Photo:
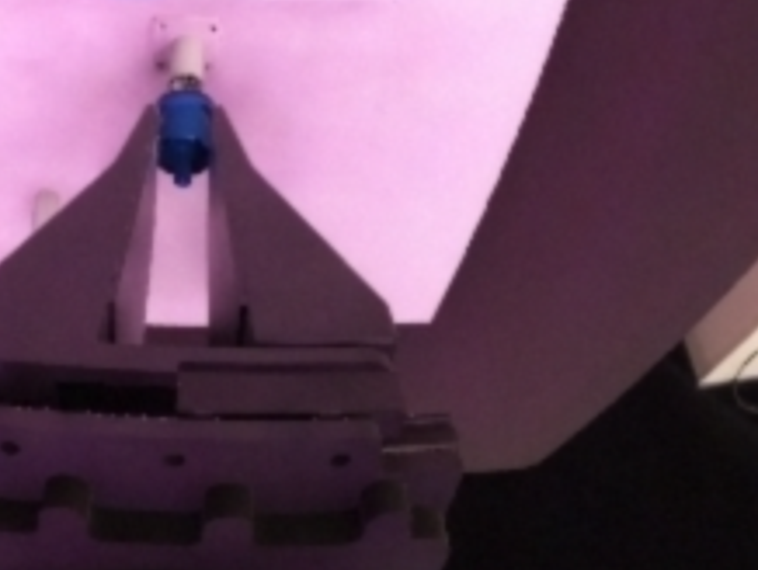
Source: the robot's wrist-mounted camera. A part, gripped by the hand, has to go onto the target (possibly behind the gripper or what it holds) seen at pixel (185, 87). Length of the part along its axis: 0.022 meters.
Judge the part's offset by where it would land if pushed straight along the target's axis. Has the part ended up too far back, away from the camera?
No
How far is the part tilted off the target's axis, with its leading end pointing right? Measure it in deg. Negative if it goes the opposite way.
1
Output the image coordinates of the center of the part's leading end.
[184, 109]
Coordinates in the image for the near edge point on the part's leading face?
[185, 86]
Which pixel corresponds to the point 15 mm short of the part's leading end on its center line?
[183, 158]
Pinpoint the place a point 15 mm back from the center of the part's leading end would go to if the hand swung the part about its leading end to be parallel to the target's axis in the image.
[184, 158]
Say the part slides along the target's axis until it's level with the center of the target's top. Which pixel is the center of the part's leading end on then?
[185, 75]
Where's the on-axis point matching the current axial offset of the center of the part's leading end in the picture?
[185, 121]
